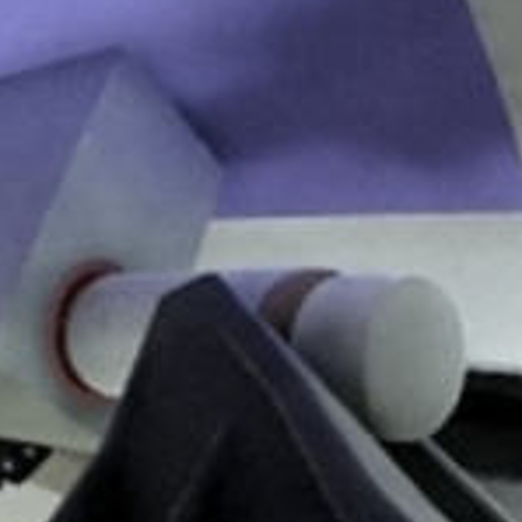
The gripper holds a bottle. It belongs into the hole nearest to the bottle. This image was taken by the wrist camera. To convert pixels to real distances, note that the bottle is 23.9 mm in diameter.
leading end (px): [112, 334]
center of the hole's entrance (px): [99, 332]
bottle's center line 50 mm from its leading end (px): [276, 348]
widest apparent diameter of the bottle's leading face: 117 px
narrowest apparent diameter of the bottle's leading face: 101 px
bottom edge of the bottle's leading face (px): [109, 392]
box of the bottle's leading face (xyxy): [59, 276, 161, 392]
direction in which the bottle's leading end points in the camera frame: [-0.51, 0.00, 0.86]
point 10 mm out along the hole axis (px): [137, 333]
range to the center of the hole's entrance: 16.9 cm
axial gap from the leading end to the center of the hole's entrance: 3.6 mm
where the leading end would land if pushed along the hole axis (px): [98, 334]
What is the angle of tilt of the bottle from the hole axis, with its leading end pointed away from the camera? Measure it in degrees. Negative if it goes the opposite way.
+19.4
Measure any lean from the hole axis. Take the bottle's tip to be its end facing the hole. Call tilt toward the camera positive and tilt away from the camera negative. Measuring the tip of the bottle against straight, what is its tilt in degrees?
-19.4°
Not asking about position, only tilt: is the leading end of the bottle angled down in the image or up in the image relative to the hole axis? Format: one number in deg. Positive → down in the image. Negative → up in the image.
-1.4
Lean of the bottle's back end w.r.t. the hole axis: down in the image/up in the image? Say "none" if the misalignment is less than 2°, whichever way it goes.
none
